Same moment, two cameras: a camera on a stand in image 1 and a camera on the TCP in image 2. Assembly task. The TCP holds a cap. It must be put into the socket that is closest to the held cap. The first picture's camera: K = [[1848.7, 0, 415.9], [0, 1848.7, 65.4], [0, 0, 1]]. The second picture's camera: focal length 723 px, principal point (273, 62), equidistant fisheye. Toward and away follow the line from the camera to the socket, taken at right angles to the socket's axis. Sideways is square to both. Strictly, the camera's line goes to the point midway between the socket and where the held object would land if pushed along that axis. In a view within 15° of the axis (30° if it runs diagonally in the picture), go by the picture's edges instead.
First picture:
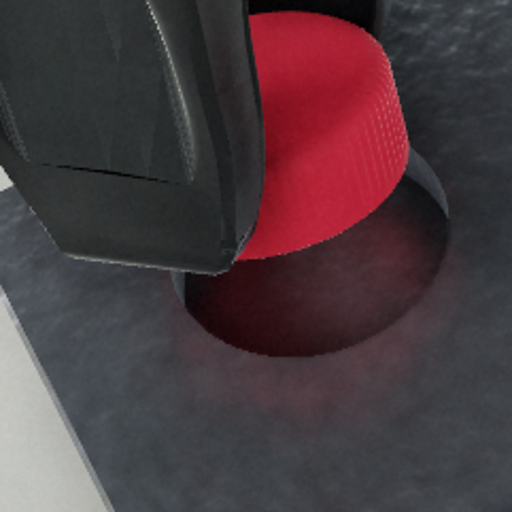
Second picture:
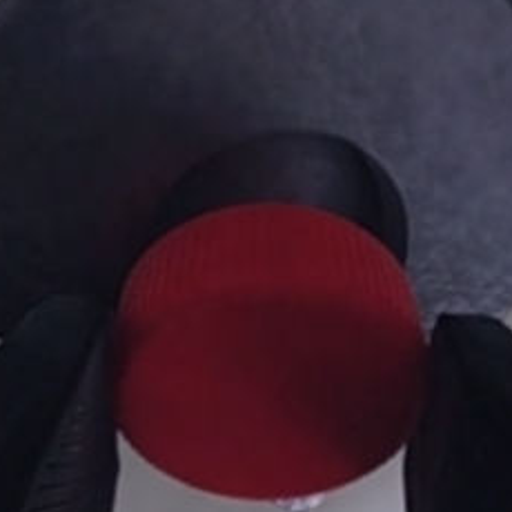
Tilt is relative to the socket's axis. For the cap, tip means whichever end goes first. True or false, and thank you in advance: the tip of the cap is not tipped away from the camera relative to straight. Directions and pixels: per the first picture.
True
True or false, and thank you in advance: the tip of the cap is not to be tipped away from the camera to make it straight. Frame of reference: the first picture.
False
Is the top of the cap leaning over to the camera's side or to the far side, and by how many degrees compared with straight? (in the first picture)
To the far side, 17 degrees.
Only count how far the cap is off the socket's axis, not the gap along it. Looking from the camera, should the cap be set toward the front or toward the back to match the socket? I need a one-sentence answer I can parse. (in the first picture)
It should be set toward the front.
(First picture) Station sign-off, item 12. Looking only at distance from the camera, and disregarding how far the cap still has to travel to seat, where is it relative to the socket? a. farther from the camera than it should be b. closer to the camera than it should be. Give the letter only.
a
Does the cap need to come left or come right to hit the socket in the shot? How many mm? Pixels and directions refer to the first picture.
Right, 1.6 mm
